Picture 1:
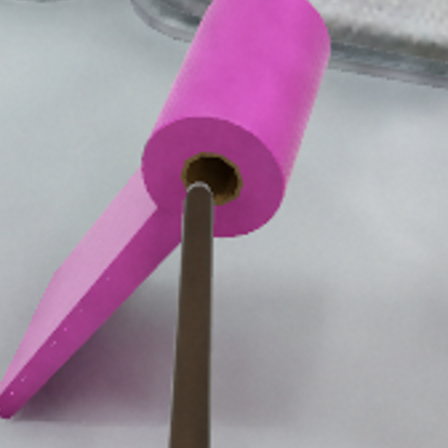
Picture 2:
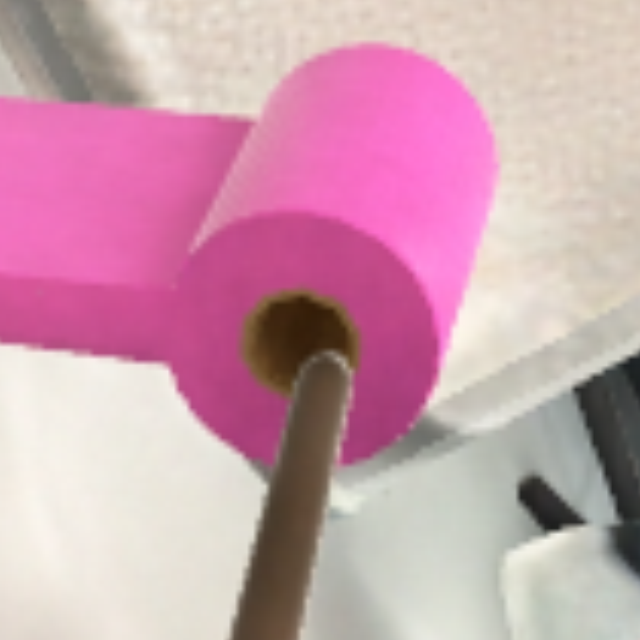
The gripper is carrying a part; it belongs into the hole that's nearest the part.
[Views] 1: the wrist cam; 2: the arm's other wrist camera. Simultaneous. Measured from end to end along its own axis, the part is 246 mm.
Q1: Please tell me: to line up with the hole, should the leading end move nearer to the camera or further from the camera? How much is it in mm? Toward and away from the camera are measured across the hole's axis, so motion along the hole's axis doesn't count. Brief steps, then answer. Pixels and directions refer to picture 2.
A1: Picture 2: leading end at (327, 368), hole at (300, 345)
Picture 1: leading end at (199, 190), hole at (211, 179)
Let g be the gap along the axis, d the offset away from picture 2's camera, and s the offset to the right in picture 2
s ≈ 2.5 mm
In picture 2 it looks 0.8 mm out along the axis: 0.43 g + 0.9 d - 0.01 s = 0.8
In picture 1 it looks 2.1 mm out along the axis: 0.62 g + 0.43 d - 0.66 s = 2.1
Solving: g = 8.1 mm, d = -3.0 mm
=> further, 3.0 mm

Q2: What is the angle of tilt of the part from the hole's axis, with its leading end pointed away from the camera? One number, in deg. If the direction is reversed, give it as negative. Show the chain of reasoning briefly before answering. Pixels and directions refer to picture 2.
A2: If it were straight, the part would be seen about 25° from end-on
It's seen about 38° from end-on
Its rear end leans 38 - 25 = 13° further from the camera, so its leading end points nearer to the camera
=> -13

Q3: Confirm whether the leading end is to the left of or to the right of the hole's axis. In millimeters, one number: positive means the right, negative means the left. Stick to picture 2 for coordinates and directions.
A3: 2.5
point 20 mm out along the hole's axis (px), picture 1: (178, 265)
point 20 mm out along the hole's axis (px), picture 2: (254, 458)
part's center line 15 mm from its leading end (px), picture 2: (297, 499)
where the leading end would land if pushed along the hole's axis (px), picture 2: (344, 324)
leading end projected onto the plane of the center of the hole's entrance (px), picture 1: (212, 157)

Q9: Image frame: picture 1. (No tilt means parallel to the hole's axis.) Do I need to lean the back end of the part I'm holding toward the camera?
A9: Yes.
